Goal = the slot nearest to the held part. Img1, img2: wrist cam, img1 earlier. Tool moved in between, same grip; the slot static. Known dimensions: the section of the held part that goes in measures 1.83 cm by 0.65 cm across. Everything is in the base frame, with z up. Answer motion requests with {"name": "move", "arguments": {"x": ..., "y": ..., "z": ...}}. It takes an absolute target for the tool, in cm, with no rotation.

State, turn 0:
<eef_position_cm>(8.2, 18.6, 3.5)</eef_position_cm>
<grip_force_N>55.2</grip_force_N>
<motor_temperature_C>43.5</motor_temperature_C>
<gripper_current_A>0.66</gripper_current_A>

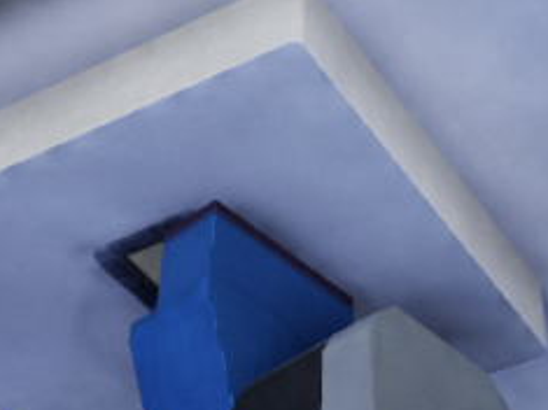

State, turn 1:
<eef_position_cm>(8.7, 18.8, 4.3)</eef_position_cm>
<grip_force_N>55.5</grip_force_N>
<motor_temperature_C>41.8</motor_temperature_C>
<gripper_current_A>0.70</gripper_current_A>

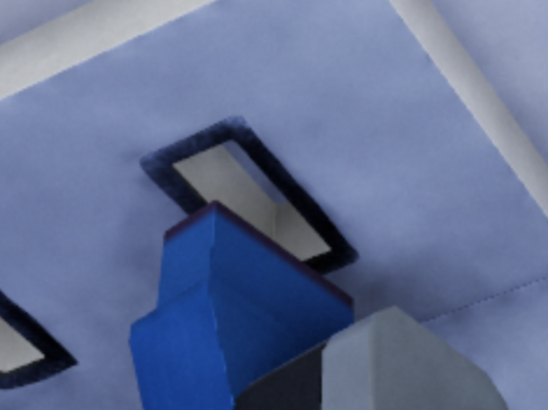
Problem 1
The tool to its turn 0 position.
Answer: {"name": "move", "arguments": {"x": 8.2, "y": 18.6, "z": 3.5}}
